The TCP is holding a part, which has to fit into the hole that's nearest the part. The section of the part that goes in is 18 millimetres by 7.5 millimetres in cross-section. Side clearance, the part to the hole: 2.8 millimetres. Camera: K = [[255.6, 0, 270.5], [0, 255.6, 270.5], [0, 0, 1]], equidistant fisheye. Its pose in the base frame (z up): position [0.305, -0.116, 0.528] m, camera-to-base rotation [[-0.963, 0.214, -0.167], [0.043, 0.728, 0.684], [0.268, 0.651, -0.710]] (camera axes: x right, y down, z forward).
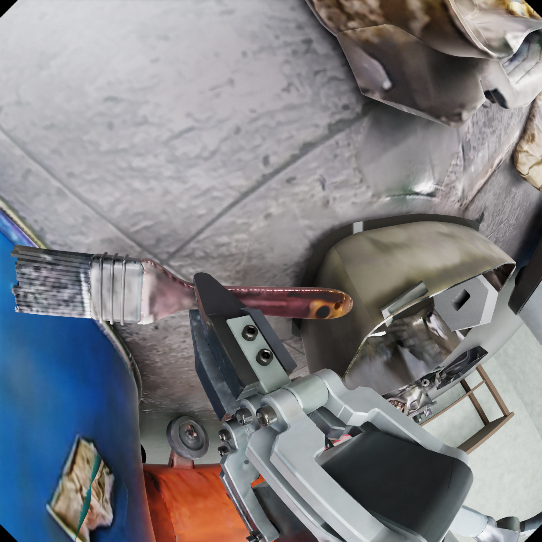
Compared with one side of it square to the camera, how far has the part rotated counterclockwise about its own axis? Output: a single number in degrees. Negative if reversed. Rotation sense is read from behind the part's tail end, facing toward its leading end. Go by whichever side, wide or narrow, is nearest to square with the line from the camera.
-22.9
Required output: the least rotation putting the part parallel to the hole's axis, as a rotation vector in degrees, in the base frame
[0, 1, -1]
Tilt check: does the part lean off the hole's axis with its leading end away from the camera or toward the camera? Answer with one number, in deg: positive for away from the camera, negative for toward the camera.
0.2
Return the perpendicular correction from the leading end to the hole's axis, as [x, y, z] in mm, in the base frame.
[-7.0, -14.5, 2.1]
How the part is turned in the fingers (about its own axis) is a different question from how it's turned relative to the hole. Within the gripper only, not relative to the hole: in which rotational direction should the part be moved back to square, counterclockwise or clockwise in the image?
Clockwise
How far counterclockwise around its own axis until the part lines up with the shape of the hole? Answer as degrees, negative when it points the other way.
-22.9
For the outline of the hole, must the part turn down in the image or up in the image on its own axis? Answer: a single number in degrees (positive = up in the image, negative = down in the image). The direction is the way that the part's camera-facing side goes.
-22.9
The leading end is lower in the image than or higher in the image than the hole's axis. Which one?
Lower
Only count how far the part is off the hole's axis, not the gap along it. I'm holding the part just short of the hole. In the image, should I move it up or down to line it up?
up
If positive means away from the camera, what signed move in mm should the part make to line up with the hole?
-12 mm
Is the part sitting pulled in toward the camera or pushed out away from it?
Pushed out away from the camera, 12 mm.
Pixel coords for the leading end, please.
[349, 304]
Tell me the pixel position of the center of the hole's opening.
[460, 299]
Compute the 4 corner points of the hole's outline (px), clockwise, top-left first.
[463, 287], [471, 296], [456, 311], [450, 303]
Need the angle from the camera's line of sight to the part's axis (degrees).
45.0 degrees
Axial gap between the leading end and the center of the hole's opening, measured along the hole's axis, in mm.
Unclear from this far: roughly 147 to 178 mm. A closer look would settle it.
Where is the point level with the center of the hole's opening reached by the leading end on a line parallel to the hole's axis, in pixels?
[449, 308]
